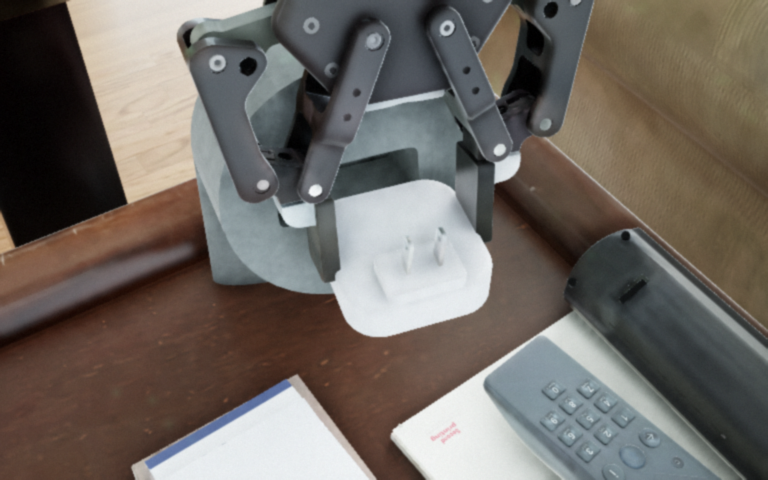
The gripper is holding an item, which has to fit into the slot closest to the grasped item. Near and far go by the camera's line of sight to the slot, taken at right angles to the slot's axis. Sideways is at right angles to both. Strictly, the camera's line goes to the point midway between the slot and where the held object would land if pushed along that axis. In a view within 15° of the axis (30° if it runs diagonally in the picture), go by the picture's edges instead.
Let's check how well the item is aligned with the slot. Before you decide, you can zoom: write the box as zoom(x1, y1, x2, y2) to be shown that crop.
zoom(220, 120, 520, 420)
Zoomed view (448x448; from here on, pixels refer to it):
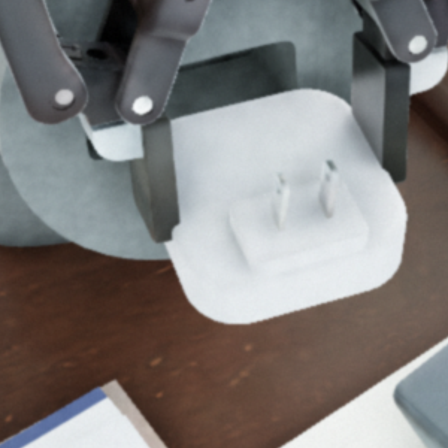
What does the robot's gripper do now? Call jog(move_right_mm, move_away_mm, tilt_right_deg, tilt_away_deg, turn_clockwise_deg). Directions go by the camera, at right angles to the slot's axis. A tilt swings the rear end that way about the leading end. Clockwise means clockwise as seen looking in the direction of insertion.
jog(-5.7, -13.8, 7, -10, 0)
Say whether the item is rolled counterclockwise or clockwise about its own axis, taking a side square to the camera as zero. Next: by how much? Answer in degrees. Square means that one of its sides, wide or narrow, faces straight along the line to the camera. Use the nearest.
19.9° clockwise
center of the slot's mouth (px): [192, 99]
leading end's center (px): [236, 126]
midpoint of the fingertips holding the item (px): [269, 205]
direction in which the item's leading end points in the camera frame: [-0.33, -0.68, 0.65]
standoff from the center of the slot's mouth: 3.5 mm
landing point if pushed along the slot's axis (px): [232, 120]
